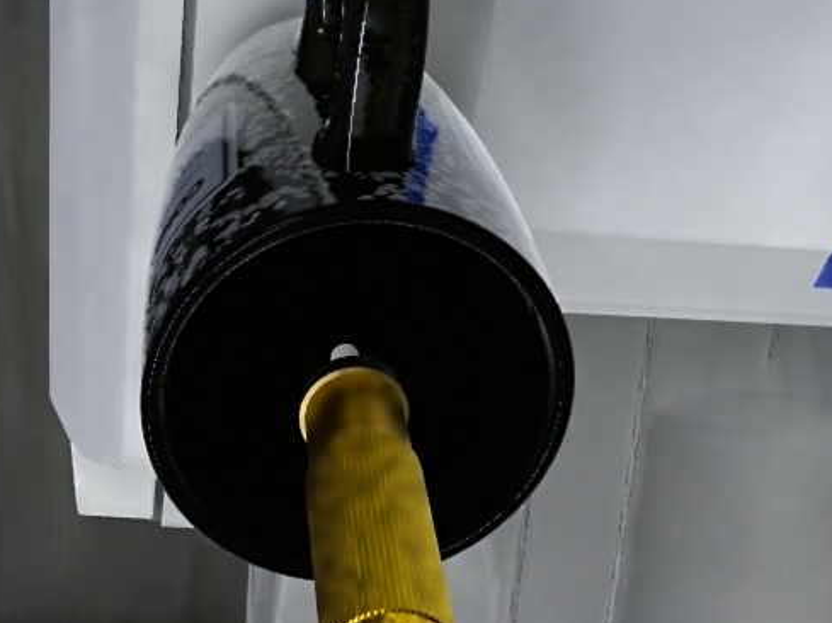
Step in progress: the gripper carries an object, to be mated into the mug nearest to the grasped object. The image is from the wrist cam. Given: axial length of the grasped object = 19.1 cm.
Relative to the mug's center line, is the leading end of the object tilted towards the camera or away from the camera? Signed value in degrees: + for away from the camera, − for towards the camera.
+1.1
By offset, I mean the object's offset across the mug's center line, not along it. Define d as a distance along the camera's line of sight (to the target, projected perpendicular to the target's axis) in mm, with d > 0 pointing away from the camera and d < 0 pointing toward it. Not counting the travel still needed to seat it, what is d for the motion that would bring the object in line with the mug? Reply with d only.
14.3
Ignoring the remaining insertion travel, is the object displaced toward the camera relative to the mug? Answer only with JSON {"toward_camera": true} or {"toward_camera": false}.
{"toward_camera": true}
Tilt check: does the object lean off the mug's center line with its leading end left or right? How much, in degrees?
right, 0.3°
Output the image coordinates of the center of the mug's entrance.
(355, 412)
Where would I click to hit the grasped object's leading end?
(344, 355)
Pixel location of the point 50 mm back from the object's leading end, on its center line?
(365, 494)
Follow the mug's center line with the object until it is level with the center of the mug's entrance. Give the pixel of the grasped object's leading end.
(344, 350)
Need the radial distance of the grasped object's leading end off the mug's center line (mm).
14.3 mm
